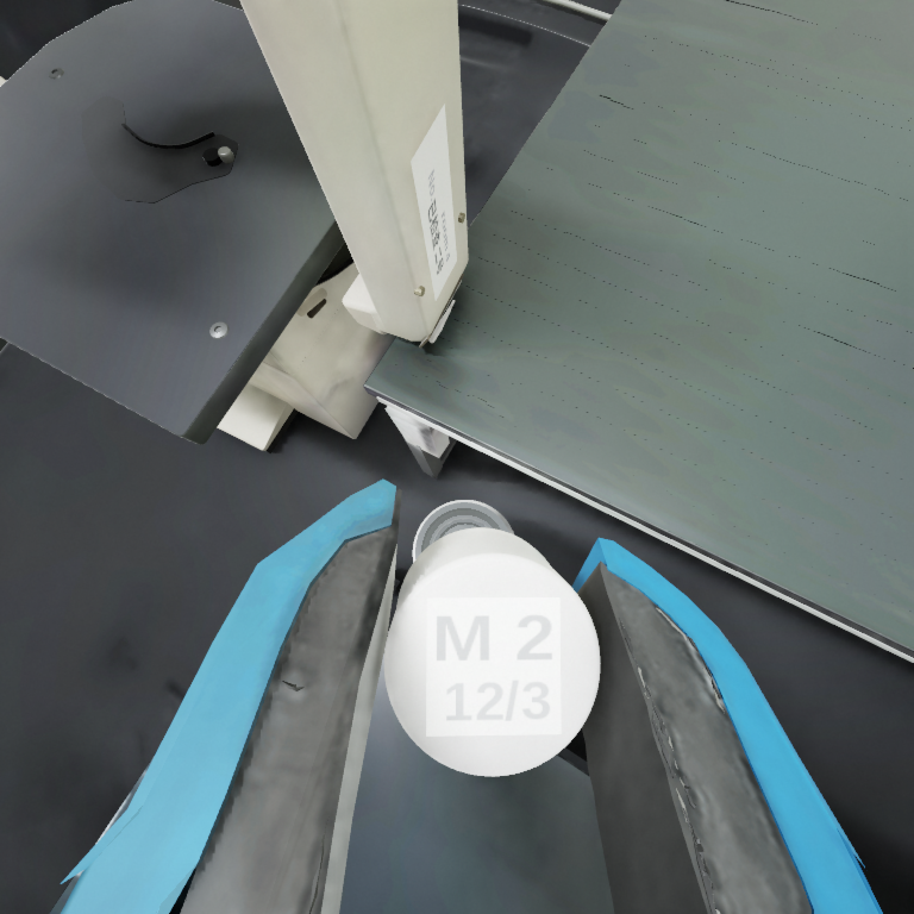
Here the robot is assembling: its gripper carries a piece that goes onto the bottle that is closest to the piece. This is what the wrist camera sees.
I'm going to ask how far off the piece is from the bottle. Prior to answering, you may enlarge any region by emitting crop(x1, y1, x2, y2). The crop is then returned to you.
crop(280, 400, 660, 780)
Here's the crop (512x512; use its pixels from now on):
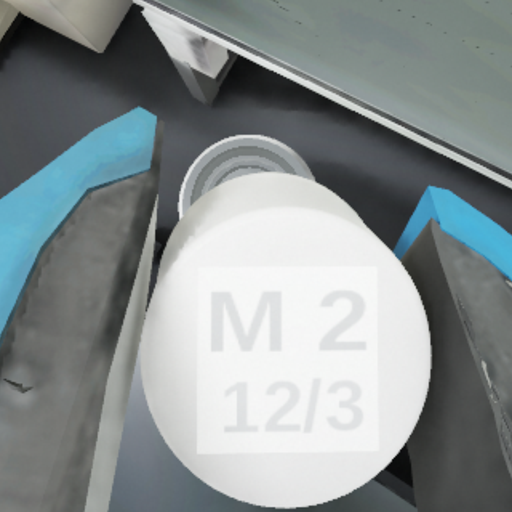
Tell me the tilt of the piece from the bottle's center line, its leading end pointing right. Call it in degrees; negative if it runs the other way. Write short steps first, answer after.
Leading end at (270, 284)
20 mm back along its center line: (282, 334)
If it were straight, that would be at (273, 303)
The difference has a component of 7.9 px right
At about 6.79 px/mm, that's 7.9 / 6.79 = 1.2 mm
Its rear end leans asin(1.2 / 20) = 3° that way, so its leading end points left
So: -3
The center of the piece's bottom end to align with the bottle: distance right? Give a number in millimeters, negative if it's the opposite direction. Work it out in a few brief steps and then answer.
Leading end at (270, 284), bottle at (247, 204)
Gap along the axis ≈ 36.2 mm
Pushed straight on, it lands at (266, 264)
Its miss has a component of 17.8 px right
Scale that way ≈ 3.85 px/mm
Offset = 17.8 / 3.85 = 4.6 mm
So: -4.6
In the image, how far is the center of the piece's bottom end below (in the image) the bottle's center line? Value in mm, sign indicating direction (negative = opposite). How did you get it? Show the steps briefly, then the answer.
Leading end at (270, 284), bottle at (247, 204)
Gap along the axis ≈ 36.2 mm
Pushed straight on, it lands at (266, 264)
Its miss has a component of 60.5 px down in the image
Scale that way ≈ 4.04 px/mm
Offset = 60.5 / 4.04 = 15.0 mm
So: 15.0
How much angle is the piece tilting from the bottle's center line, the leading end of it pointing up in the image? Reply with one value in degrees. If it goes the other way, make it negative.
12
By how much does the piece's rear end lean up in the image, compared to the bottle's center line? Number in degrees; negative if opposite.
-12
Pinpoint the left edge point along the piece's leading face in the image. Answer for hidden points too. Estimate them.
(158, 286)
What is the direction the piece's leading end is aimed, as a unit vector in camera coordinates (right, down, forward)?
[-0.03, 0.05, 1.00]
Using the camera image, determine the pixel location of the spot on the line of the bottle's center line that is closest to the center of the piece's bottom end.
(245, 201)
